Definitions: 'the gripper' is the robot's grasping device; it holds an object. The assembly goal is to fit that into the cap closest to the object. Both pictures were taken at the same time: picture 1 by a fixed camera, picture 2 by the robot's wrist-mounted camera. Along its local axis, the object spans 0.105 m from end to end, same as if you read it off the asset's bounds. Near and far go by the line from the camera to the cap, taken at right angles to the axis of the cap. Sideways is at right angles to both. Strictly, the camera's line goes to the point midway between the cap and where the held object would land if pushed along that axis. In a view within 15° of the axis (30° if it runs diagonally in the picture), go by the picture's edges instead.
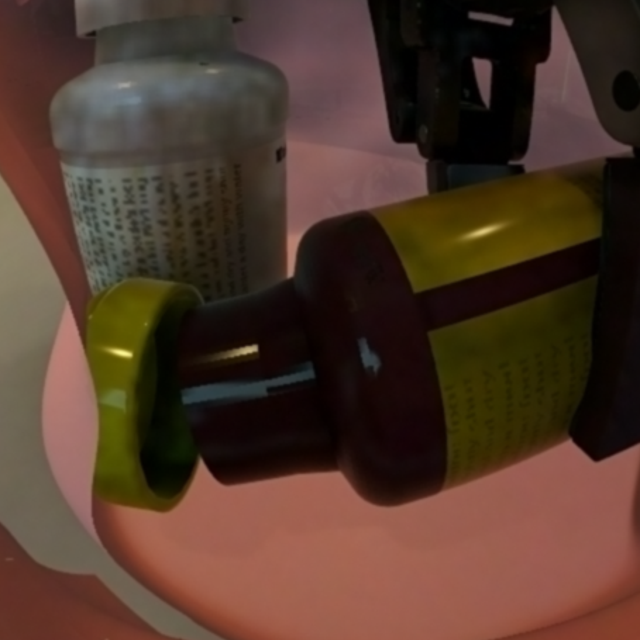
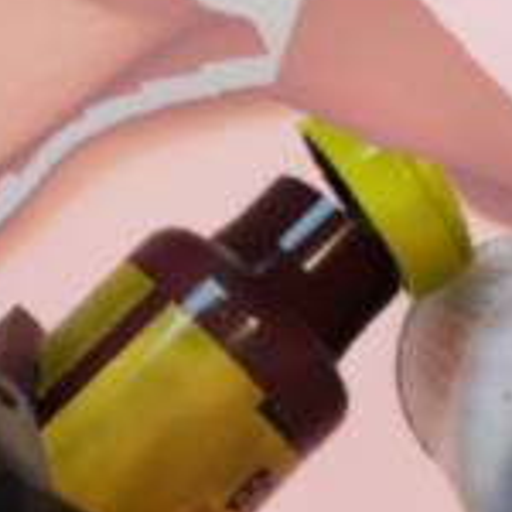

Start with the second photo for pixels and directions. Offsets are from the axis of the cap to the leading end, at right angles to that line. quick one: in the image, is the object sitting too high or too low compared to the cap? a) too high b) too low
b
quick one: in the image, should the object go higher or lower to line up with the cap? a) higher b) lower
a
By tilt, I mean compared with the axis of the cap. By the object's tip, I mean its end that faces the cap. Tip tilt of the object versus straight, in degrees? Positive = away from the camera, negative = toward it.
+13°
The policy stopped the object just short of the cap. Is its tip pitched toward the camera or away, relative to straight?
Its tip is pitched away from the camera.
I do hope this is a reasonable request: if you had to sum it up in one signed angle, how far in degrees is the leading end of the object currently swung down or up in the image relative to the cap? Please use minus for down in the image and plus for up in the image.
+12°
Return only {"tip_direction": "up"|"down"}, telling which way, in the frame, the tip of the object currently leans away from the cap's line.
{"tip_direction": "up"}
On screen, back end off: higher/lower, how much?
Lower, 12°
